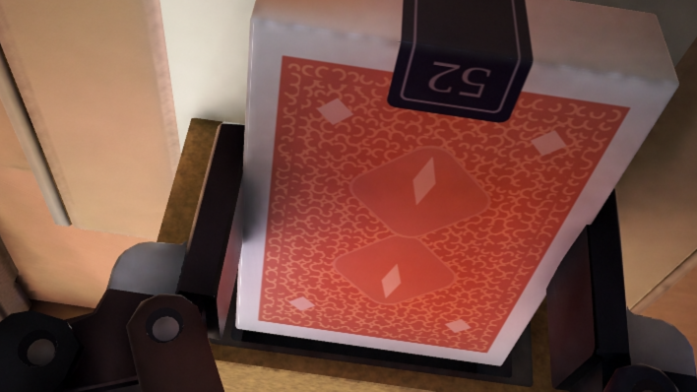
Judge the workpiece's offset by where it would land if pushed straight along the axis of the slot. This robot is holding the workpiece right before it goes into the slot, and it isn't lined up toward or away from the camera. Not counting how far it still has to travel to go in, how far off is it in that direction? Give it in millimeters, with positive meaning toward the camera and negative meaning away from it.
+2 mm
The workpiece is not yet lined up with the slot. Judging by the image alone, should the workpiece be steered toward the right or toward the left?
Toward the right
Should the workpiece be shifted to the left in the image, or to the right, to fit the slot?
It should be shifted to the right.
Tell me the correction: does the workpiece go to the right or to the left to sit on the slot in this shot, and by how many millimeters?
To the right, 1 millimeter
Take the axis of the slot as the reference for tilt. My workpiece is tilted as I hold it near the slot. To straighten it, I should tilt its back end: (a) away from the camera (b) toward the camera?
b
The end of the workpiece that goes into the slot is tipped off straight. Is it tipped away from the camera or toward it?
toward
